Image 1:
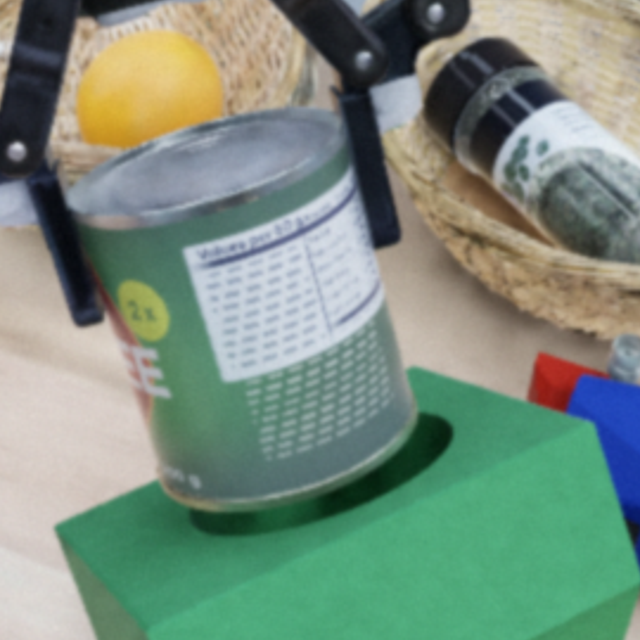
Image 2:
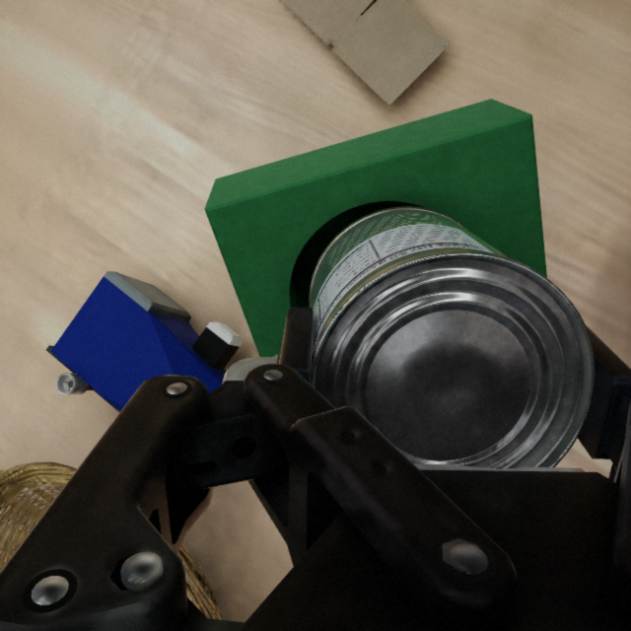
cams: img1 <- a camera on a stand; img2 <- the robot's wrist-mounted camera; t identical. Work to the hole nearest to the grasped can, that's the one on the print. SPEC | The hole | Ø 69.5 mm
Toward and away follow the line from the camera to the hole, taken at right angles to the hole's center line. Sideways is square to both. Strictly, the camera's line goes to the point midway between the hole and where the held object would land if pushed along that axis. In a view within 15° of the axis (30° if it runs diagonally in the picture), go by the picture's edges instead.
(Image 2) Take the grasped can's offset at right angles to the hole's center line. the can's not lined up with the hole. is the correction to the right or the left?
to the left
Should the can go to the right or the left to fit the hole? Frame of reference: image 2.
It should go to the left.
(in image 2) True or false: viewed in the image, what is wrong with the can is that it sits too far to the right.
True
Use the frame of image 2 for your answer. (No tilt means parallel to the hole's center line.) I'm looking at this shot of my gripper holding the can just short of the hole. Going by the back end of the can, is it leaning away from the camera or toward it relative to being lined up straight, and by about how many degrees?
Toward the camera, 9°
